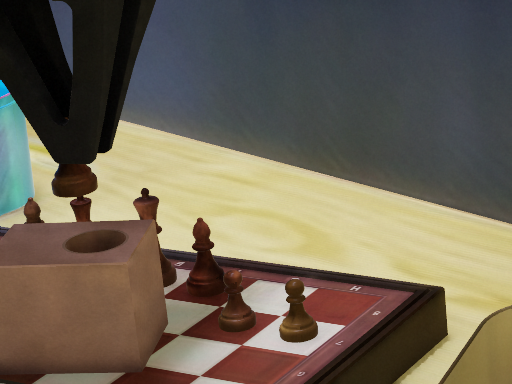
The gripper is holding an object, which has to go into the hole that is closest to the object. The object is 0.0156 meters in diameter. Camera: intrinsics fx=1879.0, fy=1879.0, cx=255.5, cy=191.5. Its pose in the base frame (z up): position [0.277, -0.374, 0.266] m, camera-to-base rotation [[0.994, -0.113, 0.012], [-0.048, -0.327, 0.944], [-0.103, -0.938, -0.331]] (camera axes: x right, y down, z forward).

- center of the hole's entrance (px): (95, 241)
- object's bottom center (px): (75, 190)
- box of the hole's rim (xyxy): [65, 230, 126, 252]
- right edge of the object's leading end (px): (98, 187)
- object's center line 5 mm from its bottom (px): (73, 176)
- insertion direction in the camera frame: [0.10, 0.94, 0.33]
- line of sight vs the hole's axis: 70 degrees
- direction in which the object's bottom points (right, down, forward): [0.11, 0.94, 0.31]
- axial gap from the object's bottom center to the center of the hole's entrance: 15 mm
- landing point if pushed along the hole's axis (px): (81, 232)
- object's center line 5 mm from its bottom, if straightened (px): (73, 176)
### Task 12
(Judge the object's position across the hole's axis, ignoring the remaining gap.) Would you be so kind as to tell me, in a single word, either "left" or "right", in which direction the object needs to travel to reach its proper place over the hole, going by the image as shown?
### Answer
right
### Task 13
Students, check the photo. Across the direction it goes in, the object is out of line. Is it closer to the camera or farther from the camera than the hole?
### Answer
Farther
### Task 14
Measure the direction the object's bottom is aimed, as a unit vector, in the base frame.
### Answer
[0.01, -0.02, -1.00]
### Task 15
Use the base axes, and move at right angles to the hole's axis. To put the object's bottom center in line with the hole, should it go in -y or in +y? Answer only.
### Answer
-y
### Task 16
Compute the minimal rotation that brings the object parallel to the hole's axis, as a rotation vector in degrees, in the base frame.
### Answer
[1, 0, 0]
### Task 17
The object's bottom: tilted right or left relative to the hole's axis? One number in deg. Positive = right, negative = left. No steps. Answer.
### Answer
0
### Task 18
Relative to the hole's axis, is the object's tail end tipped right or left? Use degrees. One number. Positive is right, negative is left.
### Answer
0
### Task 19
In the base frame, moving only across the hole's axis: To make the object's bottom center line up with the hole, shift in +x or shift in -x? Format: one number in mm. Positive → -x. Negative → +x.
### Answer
-5
